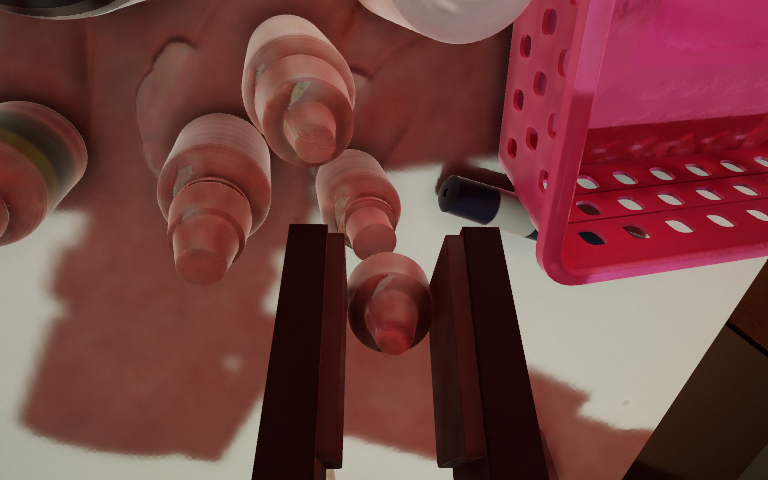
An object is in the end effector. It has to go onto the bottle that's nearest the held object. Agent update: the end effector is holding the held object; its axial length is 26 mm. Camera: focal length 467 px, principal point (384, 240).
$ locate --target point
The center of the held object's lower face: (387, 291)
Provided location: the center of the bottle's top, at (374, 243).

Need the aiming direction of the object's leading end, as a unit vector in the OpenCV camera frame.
[-0.04, -0.22, 0.98]

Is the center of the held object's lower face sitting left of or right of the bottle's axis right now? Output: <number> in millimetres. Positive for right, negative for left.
-1.5

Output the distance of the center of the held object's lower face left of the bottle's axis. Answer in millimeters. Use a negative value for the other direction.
+1.5

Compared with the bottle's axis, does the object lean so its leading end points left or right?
right

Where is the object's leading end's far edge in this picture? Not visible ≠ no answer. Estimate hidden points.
(401, 328)

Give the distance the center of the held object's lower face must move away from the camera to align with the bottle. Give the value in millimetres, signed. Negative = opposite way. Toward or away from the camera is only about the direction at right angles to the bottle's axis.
+4.8

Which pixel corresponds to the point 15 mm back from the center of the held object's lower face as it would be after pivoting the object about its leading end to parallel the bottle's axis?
(404, 335)

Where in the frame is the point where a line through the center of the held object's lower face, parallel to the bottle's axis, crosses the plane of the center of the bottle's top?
(364, 232)

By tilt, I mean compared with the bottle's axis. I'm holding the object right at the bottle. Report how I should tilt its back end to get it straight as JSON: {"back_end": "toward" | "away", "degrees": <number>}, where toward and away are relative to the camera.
{"back_end": "away", "degrees": 20}

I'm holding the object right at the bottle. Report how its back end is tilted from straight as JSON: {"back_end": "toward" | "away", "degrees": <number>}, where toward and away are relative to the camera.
{"back_end": "toward", "degrees": 20}

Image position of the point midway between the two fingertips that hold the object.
(390, 264)

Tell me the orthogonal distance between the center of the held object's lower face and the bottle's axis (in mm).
5.0
